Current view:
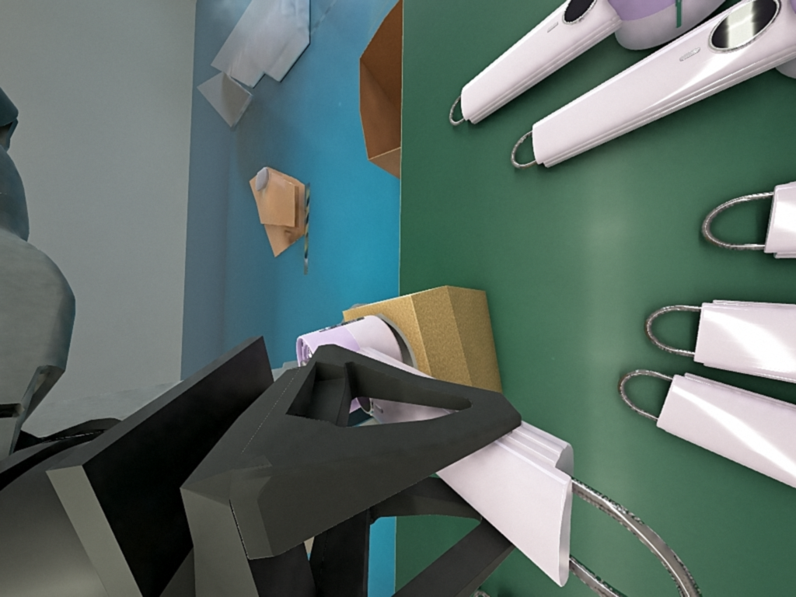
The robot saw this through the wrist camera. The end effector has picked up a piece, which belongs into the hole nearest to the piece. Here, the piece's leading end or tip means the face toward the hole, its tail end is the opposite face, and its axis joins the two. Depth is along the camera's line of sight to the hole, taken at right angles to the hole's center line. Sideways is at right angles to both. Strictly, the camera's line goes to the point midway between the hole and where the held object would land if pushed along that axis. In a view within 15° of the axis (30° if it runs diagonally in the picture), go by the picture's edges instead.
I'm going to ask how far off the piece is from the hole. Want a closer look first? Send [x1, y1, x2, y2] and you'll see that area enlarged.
[310, 260, 470, 420]
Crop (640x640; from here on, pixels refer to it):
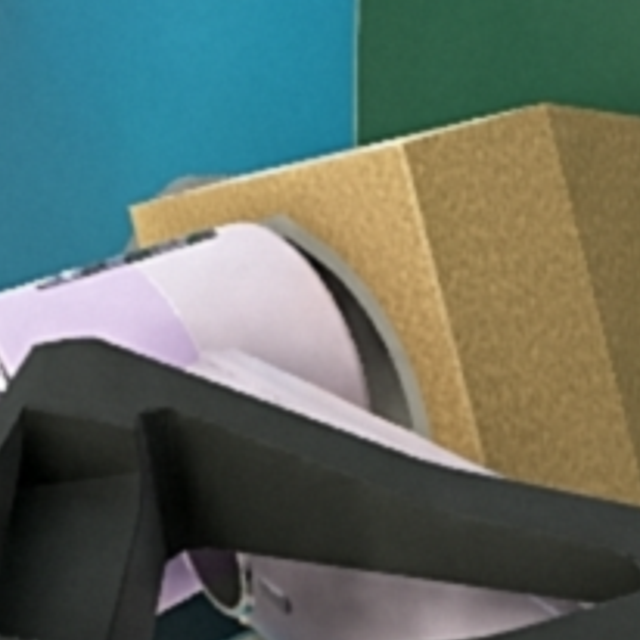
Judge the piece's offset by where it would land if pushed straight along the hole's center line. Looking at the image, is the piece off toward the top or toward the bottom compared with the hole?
It's off toward the top of the image.
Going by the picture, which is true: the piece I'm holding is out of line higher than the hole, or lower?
higher
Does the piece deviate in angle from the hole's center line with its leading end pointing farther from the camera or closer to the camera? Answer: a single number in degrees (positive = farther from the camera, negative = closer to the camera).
-2
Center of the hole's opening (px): (305, 395)
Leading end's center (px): (280, 365)
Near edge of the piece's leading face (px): (352, 329)
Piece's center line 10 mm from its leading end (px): (240, 381)
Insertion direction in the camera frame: [0.76, -0.21, 0.62]
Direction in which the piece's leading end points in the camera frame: [0.78, -0.22, 0.58]
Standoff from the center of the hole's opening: 4.4 mm
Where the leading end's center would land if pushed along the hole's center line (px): (297, 357)
